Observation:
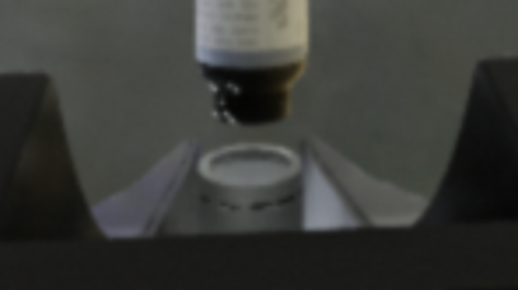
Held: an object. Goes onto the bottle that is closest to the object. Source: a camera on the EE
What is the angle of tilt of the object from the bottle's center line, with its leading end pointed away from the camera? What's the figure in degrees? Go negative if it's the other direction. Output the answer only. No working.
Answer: -1
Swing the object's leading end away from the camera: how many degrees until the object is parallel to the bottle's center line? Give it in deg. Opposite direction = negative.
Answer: 1
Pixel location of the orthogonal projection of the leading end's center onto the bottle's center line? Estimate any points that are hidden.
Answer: (252, 151)
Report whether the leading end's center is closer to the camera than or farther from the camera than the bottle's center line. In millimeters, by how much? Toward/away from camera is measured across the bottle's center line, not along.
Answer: Can't tell exactly from this view: probably between 15 mm closer and 4 mm closer. I'd look again from closer, or from another side.
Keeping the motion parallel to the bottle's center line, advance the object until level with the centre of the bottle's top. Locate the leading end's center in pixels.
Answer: (250, 122)
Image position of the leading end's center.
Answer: (250, 163)
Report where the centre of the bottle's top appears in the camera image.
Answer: (252, 112)
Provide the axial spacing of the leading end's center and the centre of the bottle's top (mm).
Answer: 7 mm
